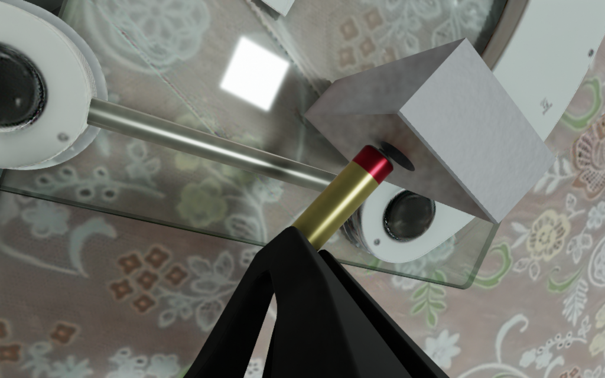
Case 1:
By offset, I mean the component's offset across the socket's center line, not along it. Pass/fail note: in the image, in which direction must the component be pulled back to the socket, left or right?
Right
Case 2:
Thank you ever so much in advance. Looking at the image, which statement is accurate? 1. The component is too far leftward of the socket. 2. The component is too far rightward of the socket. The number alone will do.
1
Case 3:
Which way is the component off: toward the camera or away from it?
Away from the camera, 4 mm.
